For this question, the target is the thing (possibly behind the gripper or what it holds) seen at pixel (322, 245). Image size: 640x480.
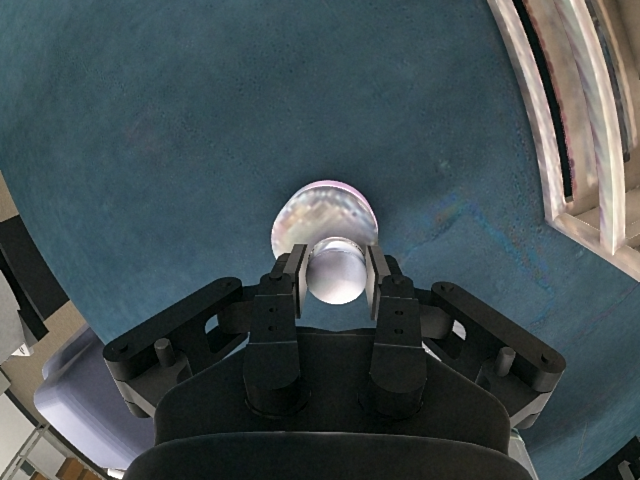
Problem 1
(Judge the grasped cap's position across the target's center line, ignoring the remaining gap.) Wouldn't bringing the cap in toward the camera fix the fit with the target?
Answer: Yes

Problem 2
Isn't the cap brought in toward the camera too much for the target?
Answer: No

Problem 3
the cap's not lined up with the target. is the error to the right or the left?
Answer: to the right
